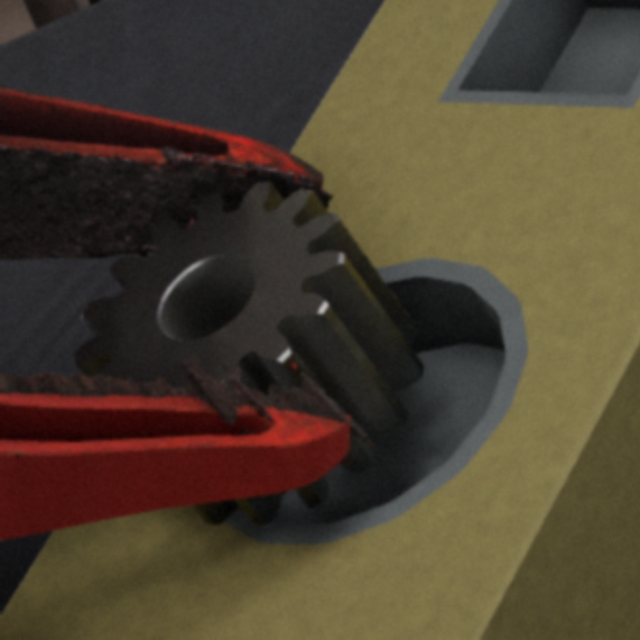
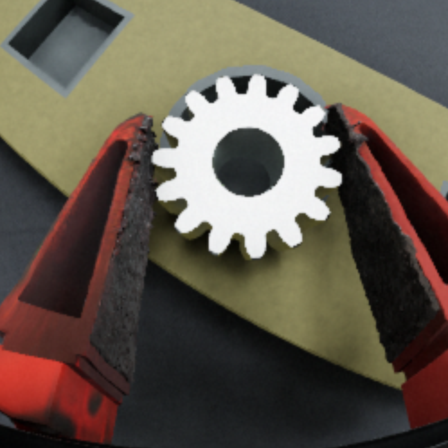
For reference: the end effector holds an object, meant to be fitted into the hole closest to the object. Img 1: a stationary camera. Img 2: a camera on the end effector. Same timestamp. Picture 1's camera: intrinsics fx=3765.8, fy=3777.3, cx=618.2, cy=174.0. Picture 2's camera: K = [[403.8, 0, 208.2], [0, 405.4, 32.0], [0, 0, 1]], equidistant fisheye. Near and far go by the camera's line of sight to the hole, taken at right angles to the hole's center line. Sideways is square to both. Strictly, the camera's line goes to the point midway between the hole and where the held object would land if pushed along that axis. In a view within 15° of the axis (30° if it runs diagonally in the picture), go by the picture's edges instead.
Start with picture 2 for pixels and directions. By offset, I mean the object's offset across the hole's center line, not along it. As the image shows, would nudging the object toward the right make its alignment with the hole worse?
No
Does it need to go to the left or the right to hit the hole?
right
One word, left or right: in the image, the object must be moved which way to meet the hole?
right
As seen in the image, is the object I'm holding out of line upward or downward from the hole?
downward
